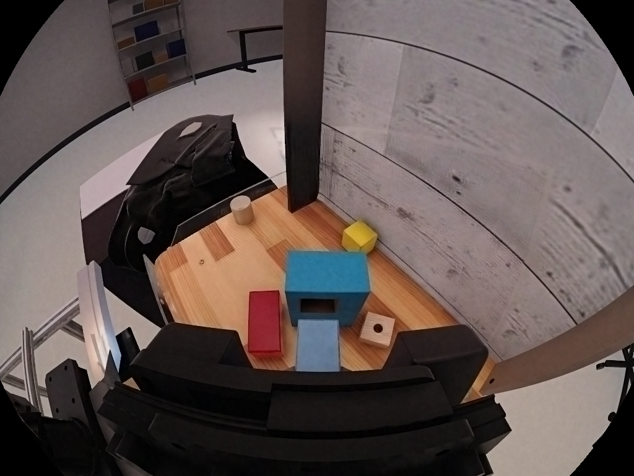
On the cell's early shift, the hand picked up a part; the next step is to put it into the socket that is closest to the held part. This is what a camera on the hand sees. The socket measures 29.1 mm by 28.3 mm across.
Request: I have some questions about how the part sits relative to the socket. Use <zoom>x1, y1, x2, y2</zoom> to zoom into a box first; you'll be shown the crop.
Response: <zoom>260, 260, 390, 390</zoom>
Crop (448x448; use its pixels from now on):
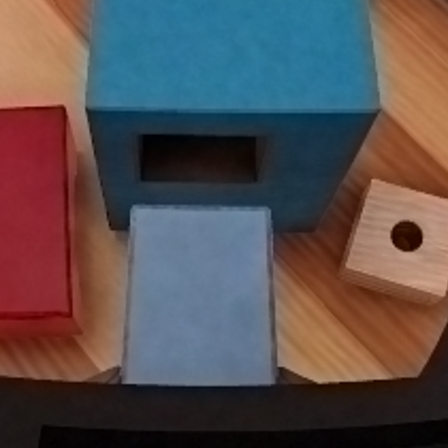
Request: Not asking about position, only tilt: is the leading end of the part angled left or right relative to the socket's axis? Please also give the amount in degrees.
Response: 0°
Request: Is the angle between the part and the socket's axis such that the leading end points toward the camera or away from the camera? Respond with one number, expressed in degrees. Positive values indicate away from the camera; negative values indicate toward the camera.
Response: 13
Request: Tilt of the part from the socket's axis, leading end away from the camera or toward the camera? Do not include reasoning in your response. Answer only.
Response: away
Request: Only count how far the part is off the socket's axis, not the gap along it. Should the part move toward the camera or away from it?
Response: away
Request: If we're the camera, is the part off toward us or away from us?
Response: toward us
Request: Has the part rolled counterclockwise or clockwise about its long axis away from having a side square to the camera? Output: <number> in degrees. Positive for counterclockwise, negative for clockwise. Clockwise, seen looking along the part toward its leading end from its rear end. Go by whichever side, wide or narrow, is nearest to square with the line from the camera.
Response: -1
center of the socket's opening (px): (200, 160)
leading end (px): (199, 236)
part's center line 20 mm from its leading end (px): (198, 322)
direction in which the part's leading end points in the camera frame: [0.01, -0.63, 0.77]
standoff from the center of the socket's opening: 20.4 mm
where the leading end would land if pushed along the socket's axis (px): (199, 149)
